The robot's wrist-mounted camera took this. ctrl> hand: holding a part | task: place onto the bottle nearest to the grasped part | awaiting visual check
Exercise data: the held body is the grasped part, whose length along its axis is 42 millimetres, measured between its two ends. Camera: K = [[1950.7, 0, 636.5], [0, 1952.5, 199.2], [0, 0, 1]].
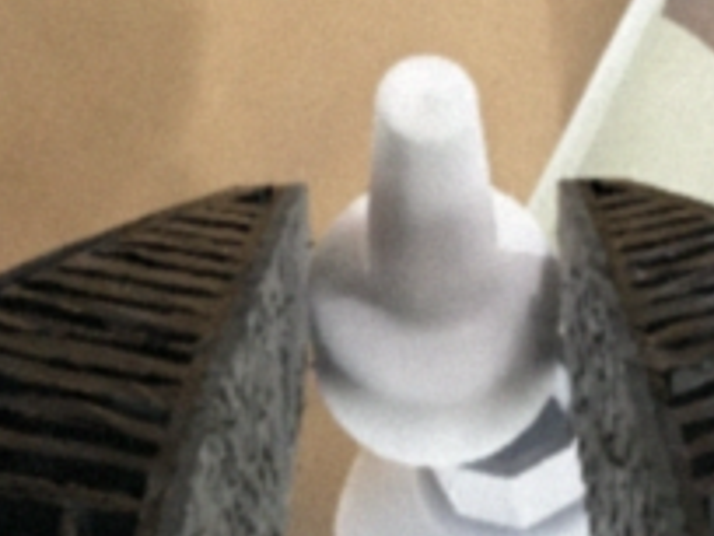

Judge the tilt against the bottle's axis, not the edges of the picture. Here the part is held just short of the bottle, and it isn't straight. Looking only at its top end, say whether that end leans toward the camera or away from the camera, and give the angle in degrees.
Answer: Toward the camera, 5°
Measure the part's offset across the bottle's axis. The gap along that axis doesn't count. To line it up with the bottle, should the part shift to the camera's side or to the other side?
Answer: the camera's side
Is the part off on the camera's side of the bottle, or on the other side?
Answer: the other side
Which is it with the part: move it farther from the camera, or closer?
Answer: Move it closer to the camera, 2.6 mm.
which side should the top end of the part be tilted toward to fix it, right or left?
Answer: left
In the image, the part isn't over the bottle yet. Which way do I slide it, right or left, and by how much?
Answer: Right, 4.2 mm
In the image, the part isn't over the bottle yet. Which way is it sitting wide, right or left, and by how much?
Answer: Left, 4.2 mm
